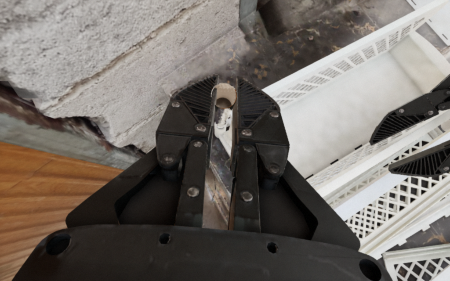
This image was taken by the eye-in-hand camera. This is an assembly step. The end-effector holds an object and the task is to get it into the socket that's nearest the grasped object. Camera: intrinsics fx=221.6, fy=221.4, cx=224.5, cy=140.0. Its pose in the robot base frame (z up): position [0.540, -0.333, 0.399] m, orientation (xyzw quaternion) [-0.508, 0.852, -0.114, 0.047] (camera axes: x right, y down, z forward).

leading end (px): [220, 123]
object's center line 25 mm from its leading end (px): [220, 122]
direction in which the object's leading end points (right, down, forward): [-0.03, -0.01, 1.00]
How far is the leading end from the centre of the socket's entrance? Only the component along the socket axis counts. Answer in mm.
Unclear at this size: roughly 0 to 35 mm. A closer look would help.
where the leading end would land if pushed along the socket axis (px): [220, 124]
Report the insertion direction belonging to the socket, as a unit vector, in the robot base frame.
[0.00, 0.00, -1.00]
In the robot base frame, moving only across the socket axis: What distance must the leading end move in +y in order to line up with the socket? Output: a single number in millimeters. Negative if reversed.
0
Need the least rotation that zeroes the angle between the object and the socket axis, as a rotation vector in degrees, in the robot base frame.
[7, 13, 0]
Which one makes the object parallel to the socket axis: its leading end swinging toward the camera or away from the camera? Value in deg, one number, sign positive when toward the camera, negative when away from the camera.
14
